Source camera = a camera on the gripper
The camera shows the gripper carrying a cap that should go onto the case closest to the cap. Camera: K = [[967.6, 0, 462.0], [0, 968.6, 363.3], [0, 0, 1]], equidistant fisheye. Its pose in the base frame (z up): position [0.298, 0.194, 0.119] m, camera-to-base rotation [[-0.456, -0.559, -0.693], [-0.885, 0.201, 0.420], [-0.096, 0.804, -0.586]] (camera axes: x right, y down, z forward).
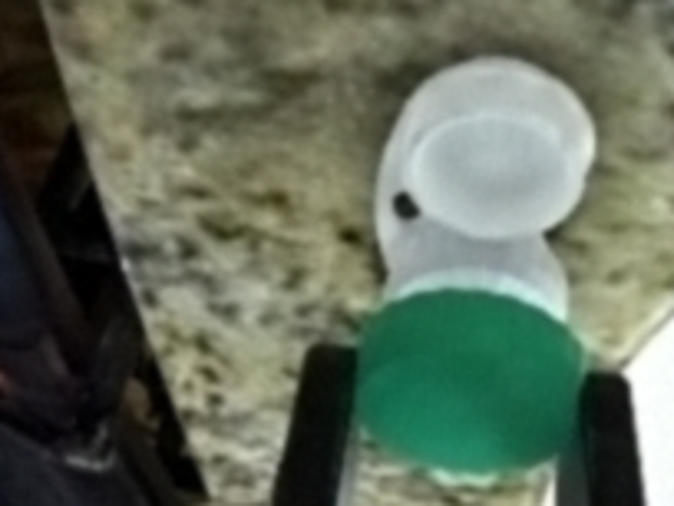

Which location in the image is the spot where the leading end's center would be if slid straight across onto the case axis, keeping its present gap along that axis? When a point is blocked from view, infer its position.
(475, 326)

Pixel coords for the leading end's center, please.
(471, 364)

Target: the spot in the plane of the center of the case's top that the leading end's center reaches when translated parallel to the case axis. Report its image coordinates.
(488, 217)

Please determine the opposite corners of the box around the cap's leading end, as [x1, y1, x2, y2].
[354, 285, 590, 429]

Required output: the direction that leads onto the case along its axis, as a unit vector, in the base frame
[0.00, 0.00, -1.00]

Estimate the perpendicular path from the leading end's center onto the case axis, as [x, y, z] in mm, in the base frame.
[7.1, -4.2, 0.0]

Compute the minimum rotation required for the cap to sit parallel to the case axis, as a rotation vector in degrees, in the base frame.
[1, -1, 0]

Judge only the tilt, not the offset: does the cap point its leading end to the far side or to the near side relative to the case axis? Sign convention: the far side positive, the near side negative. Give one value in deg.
0

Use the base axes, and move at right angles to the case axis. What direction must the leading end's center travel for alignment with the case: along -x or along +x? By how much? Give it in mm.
7.1 mm +x

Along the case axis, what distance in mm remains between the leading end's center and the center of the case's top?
28.0 mm

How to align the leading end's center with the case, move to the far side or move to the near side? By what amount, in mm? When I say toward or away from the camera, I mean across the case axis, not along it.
8.3 mm to the near side

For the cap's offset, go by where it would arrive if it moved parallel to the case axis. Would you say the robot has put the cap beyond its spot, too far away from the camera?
Yes

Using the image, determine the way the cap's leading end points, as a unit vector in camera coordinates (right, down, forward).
[0.11, -0.80, 0.59]

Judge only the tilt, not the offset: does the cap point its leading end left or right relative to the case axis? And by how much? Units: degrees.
1° right

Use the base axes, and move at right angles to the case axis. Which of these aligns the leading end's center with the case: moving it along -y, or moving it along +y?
-y

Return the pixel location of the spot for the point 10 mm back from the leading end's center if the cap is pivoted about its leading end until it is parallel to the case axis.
(464, 427)

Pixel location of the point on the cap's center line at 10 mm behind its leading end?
(463, 426)

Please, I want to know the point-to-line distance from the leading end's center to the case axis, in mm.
8.3
